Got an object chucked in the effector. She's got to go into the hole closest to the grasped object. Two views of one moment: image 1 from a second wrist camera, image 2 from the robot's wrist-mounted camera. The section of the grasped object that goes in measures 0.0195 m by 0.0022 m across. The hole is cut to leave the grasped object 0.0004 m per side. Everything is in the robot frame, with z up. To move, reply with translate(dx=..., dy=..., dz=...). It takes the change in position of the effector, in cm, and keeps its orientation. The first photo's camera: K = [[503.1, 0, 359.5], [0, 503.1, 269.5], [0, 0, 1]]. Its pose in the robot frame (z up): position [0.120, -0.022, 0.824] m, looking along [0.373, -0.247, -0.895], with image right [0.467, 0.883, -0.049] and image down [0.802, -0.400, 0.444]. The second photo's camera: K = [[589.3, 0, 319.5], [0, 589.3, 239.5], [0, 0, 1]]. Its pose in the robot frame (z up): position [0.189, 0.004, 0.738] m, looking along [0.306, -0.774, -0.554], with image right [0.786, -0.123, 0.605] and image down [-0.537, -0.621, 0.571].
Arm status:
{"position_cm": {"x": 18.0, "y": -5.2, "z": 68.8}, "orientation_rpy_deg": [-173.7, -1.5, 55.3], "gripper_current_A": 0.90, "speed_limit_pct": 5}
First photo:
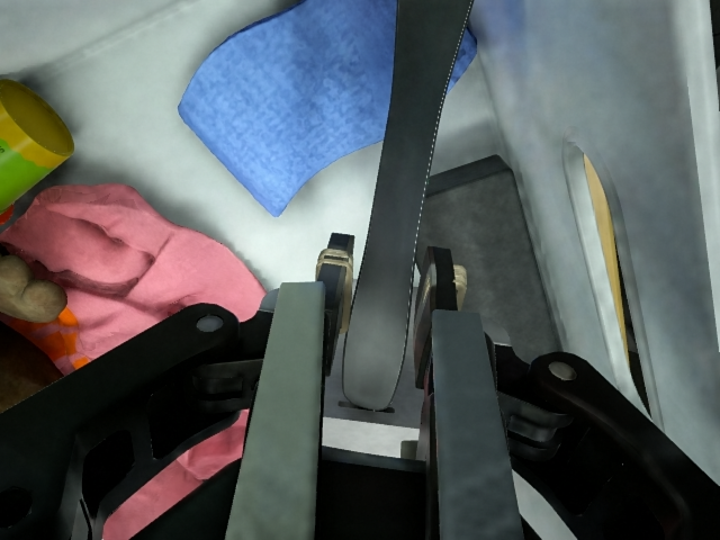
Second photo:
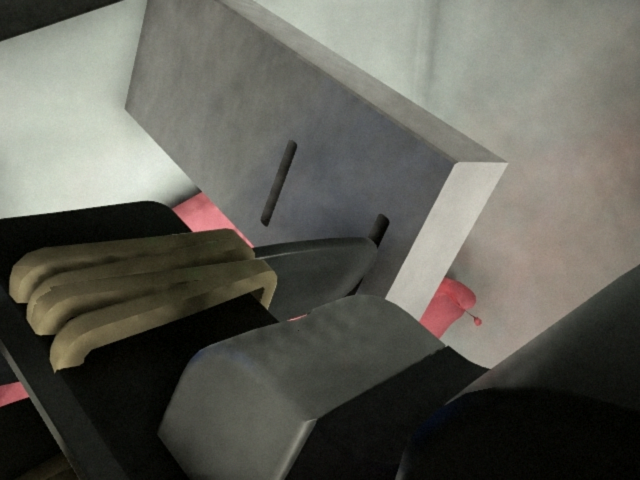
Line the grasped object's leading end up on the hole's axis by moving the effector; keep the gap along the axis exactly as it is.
translate(dx=0.0, dy=0.0, dz=-0.2)
